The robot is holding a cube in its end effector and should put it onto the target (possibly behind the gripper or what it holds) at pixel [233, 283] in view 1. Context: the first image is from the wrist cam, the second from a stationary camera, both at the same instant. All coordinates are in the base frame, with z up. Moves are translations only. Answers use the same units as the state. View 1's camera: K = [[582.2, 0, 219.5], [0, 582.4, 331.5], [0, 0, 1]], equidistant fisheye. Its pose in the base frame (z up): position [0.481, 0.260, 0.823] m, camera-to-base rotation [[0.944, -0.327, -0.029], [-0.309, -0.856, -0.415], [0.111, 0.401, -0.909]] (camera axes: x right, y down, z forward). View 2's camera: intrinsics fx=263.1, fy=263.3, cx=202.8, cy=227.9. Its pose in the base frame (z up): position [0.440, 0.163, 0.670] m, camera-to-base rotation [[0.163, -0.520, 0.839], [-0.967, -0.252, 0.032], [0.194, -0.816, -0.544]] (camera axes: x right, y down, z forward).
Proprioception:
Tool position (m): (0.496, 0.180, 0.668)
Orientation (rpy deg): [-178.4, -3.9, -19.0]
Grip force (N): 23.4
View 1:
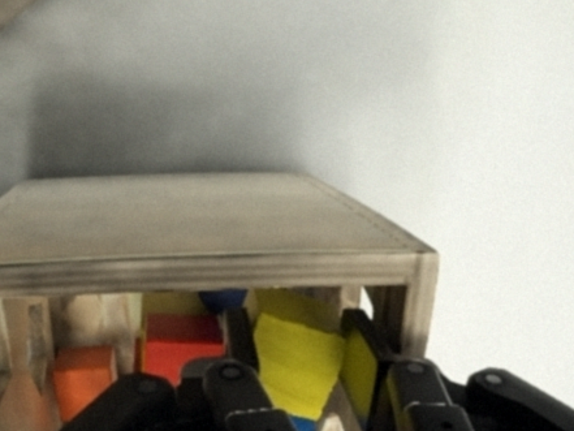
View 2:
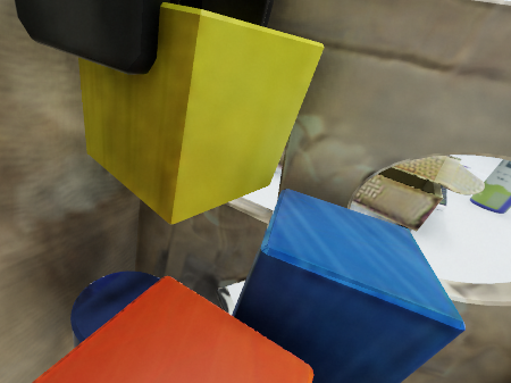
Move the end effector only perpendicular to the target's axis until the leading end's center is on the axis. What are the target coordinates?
(0.487, 0.187, 0.668)
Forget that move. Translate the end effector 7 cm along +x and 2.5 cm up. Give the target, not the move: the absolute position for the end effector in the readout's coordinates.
(0.566, 0.180, 0.693)
